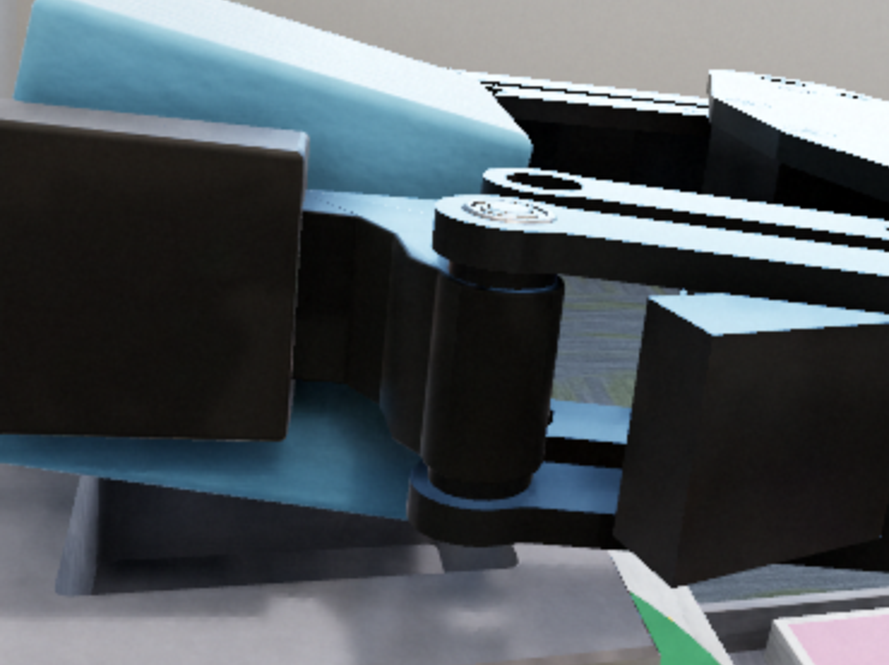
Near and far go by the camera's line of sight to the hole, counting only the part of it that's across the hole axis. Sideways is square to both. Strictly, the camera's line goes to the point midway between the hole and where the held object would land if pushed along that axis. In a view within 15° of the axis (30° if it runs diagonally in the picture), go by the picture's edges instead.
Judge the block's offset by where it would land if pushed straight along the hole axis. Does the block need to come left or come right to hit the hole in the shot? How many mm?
Right, 6.4 mm

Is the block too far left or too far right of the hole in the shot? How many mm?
Left, 6.4 mm

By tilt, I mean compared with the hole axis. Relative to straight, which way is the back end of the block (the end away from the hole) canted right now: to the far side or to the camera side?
Far side

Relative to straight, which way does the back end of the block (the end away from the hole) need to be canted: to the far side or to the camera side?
Camera side

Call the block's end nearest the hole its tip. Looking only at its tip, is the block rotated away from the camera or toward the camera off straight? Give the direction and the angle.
Toward the camera, 3.4°

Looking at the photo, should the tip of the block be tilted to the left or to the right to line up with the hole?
To the right.

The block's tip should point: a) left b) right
b

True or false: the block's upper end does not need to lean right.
true

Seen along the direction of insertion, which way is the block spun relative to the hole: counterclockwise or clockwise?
It's spun clockwise.

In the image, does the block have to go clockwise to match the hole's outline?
No.

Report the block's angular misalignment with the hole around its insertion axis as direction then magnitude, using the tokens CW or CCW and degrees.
CW 4.3
